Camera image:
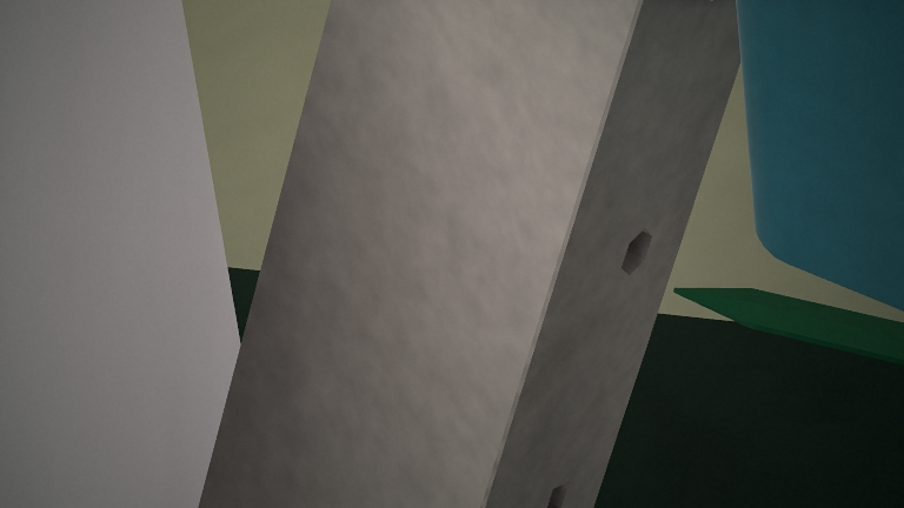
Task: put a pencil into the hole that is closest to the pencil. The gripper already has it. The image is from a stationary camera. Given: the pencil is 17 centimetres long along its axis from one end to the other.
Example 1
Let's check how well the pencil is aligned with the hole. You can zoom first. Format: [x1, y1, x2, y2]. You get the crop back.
[620, 200, 890, 470]
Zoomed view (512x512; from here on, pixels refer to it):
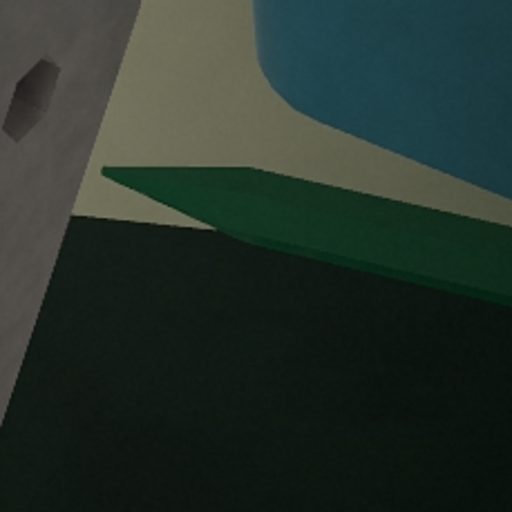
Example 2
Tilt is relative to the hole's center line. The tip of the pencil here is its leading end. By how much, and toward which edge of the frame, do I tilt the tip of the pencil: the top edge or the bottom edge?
11° toward the top edge
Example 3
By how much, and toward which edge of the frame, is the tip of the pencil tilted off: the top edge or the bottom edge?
11° toward the bottom edge
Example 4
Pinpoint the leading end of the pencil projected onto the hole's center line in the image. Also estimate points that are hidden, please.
(115, 140)
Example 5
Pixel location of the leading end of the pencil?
(103, 171)
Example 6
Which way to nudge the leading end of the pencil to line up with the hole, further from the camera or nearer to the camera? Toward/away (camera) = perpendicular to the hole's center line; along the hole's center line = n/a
nearer
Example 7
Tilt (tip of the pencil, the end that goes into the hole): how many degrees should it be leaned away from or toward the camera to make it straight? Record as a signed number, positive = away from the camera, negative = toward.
-16°
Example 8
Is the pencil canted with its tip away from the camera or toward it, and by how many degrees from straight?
Tip away from the camera, 16°
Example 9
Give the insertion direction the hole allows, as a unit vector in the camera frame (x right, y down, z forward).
[-0.79, -0.41, 0.45]
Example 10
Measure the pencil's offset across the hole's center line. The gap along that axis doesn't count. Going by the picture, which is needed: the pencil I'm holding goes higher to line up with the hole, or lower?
higher
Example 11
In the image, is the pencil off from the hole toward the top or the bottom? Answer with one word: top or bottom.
bottom
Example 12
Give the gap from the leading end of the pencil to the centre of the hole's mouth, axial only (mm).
9.6 mm
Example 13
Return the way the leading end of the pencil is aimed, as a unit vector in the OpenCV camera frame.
[-0.72, -0.17, 0.67]
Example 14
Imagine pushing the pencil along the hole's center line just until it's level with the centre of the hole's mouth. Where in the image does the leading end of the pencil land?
(20, 129)
